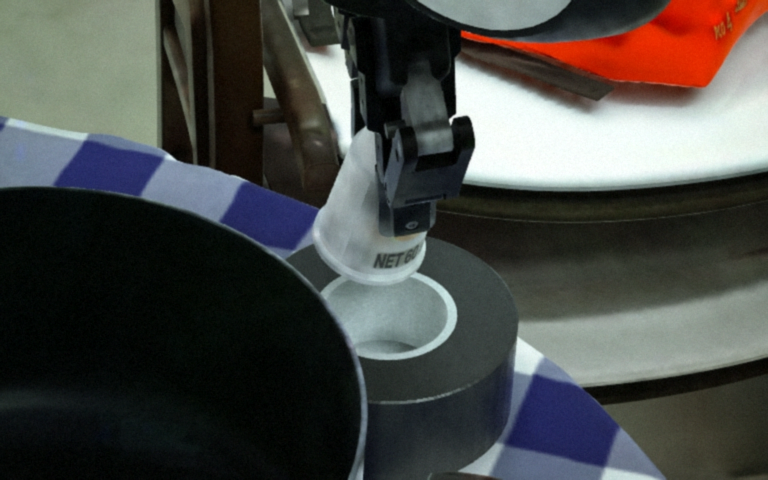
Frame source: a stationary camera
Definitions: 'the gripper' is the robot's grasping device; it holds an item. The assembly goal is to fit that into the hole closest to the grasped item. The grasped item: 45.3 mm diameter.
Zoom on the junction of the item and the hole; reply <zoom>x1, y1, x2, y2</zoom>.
<zoom>200, 150, 480, 430</zoom>
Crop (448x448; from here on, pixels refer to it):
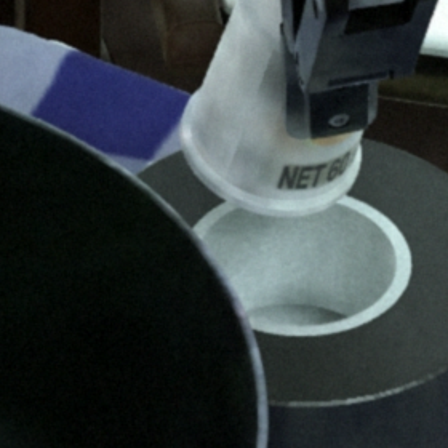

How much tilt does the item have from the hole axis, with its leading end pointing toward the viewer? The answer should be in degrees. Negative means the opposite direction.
-9.4

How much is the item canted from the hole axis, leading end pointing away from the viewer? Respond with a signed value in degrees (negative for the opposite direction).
9.4

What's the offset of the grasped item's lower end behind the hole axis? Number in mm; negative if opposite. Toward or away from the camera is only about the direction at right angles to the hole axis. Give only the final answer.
9

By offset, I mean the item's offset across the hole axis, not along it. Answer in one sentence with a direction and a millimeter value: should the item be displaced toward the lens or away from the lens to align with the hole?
It should be displaced 9 mm toward the lens.

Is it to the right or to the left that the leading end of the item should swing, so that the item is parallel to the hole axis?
right

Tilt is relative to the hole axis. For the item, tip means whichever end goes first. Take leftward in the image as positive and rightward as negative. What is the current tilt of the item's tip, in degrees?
12.0°

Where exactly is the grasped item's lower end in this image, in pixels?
[268, 147]

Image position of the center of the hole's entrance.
[297, 259]

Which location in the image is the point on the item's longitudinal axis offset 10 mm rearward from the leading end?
[278, 120]

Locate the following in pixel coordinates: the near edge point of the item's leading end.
[262, 216]

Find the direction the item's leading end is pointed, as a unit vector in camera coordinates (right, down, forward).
[-0.23, 0.65, 0.73]

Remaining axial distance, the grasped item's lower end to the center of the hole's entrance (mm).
28 mm

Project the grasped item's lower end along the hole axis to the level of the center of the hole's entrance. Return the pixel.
[266, 235]

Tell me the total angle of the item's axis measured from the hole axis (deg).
15.2
